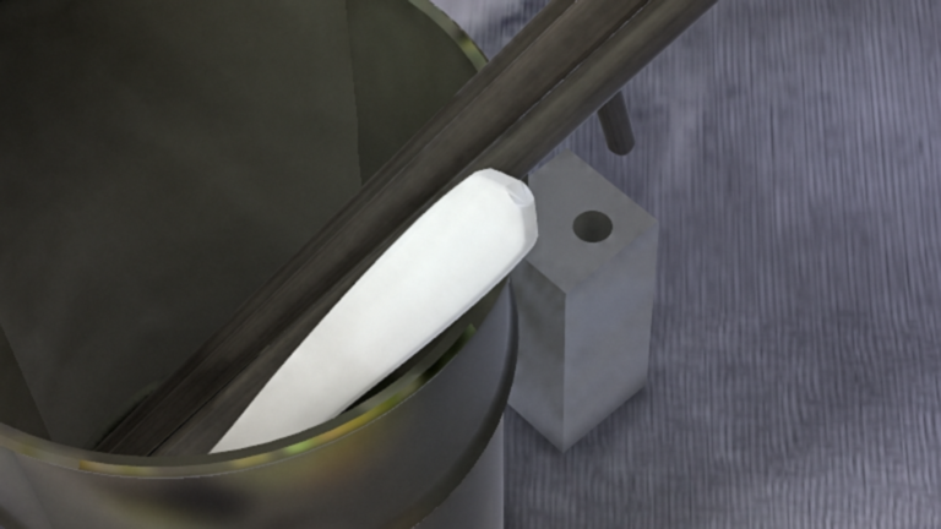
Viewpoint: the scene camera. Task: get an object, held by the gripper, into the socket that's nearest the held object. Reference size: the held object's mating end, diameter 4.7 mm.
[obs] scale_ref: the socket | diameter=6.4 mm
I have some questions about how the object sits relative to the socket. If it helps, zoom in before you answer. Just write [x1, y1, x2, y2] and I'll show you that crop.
[530, 60, 750, 280]
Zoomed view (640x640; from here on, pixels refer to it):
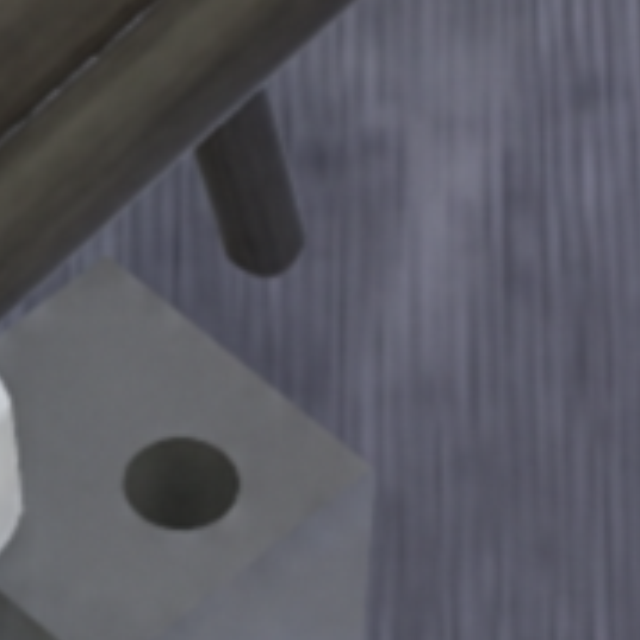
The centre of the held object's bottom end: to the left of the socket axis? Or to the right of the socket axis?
right
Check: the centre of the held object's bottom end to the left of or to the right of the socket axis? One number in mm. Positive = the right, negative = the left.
4.2
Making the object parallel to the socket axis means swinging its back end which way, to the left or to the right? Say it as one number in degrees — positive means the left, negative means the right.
-12
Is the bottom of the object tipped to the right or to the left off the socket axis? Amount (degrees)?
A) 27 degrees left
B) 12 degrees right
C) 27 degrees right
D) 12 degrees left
B
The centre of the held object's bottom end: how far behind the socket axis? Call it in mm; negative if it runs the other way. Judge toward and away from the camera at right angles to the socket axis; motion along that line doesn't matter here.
0.0
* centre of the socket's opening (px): (181, 483)
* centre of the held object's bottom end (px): (269, 255)
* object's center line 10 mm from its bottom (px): (235, 136)
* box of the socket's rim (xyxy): [123, 437, 239, 530]
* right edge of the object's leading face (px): (311, 251)
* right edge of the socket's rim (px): (239, 486)
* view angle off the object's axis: 39 degrees
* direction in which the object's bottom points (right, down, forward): [0.23, 0.56, 0.79]
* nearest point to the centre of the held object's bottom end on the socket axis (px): (189, 251)
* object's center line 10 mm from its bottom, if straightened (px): (275, 132)
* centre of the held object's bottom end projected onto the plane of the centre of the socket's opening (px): (257, 487)
